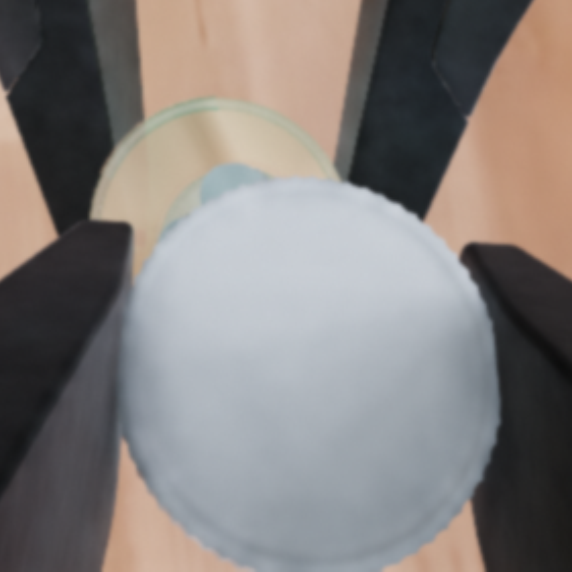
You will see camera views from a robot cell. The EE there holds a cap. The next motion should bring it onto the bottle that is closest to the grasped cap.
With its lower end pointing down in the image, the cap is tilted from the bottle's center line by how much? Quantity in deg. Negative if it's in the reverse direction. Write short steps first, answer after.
Lower end at (299, 378)
10 mm back along its center line: (312, 357)
If it were straight, that would be at (303, 388)
The difference has a component of 30.5 px up in the image
At about 16.35 px/mm, that's 30.5 / 16.35 = 1.9 mm
Its top leans asin(1.9 / 10) = 11° that way, so its lower end points down in the image
Answer: 11
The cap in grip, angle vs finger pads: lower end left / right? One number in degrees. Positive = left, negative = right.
0
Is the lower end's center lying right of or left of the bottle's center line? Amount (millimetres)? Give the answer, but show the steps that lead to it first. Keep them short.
Lower end at (299, 378), bottle at (218, 229)
Gap along the axis ≈ 18.3 mm
Pushed straight on, it lands at (294, 365)
Its miss has a component of 73.2 px right
Scale that way ≈ 11.74 px/mm
Offset = 73.2 / 11.74 = 6.2 mm
Answer: Right, 6.2 mm
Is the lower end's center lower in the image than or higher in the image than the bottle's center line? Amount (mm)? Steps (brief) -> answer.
Lower end at (299, 378), bottle at (218, 229)
Gap along the axis ≈ 18.3 mm
Pushed straight on, it lands at (294, 365)
Its miss has a component of 136.6 px down in the image
Scale that way ≈ 12.15 px/mm
Offset = 136.6 / 12.15 = 11.2 mm
Answer: Lower, 11.2 mm
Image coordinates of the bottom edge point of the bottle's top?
(220, 368)
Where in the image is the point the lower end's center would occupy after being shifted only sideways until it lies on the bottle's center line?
(210, 217)
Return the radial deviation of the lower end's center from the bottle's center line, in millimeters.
12.9 mm
